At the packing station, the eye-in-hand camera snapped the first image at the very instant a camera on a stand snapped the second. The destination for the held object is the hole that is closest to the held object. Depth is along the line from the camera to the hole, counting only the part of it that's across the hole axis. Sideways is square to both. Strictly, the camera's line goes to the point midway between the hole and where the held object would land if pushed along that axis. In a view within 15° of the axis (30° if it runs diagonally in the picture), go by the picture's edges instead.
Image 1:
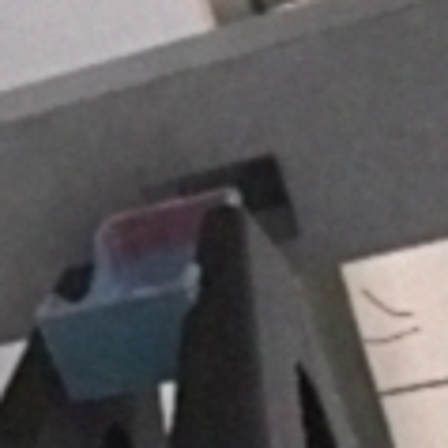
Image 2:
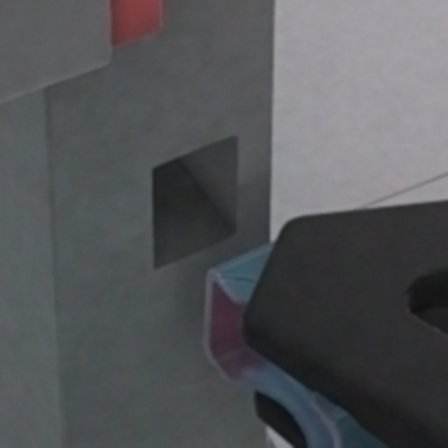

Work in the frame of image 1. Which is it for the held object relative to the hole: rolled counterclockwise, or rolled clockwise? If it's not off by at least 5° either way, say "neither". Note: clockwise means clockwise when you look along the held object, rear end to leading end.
neither

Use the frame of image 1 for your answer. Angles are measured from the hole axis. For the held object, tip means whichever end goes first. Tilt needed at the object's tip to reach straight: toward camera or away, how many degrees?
Away, 5°

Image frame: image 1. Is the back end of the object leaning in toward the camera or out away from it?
away
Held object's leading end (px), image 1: x=185, y=239
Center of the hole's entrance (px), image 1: x=220, y=212
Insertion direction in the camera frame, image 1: [0.24, -0.21, 0.95]
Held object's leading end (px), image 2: x=240, y=289
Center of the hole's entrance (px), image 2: x=195, y=202
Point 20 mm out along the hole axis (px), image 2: x=294, y=335
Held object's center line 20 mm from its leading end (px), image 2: x=355, y=430
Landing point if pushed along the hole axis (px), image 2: x=185, y=214
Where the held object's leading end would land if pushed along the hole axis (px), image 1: x=205, y=205
